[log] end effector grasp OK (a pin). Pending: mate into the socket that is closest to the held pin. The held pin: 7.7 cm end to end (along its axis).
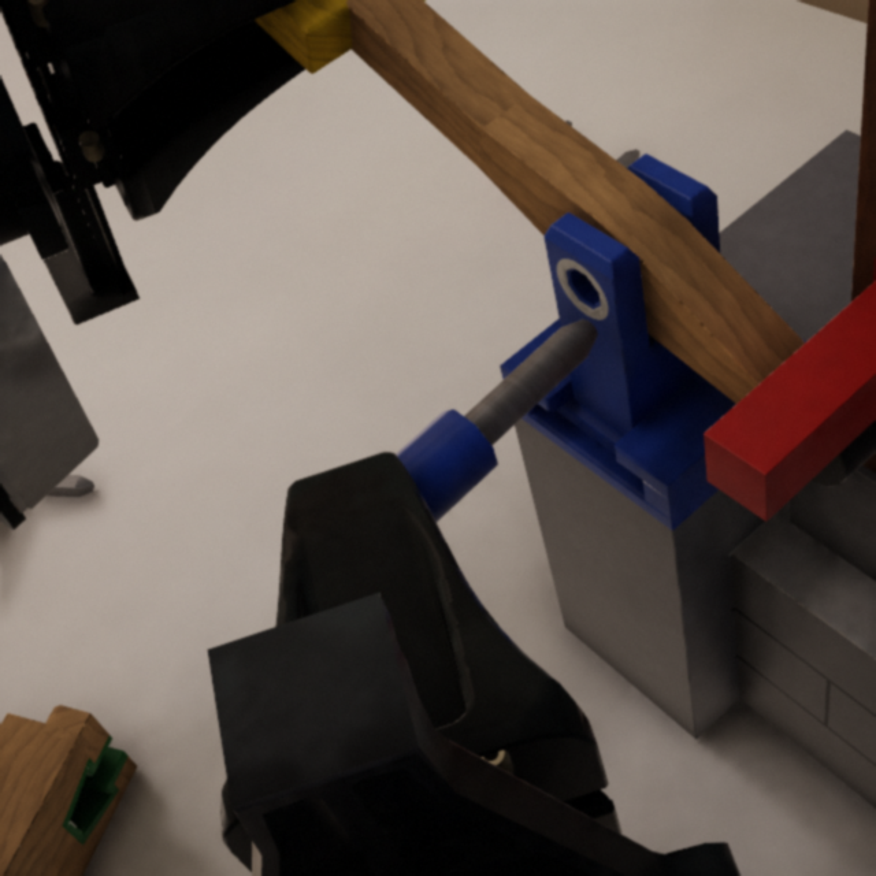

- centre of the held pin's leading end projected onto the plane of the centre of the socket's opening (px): (608, 312)
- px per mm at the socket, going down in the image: 4.9
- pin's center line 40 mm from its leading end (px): (450, 456)
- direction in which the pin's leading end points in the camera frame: [0.71, -0.65, 0.29]

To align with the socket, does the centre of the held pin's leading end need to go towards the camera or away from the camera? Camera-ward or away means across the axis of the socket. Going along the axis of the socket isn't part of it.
away

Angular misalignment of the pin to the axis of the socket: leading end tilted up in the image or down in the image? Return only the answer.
up

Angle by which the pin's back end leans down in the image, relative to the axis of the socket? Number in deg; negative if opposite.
3
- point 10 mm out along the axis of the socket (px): (547, 317)
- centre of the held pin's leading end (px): (590, 327)

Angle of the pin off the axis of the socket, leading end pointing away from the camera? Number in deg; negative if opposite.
1
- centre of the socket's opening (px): (582, 289)
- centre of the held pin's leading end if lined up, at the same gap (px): (564, 303)
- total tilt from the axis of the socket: 3°
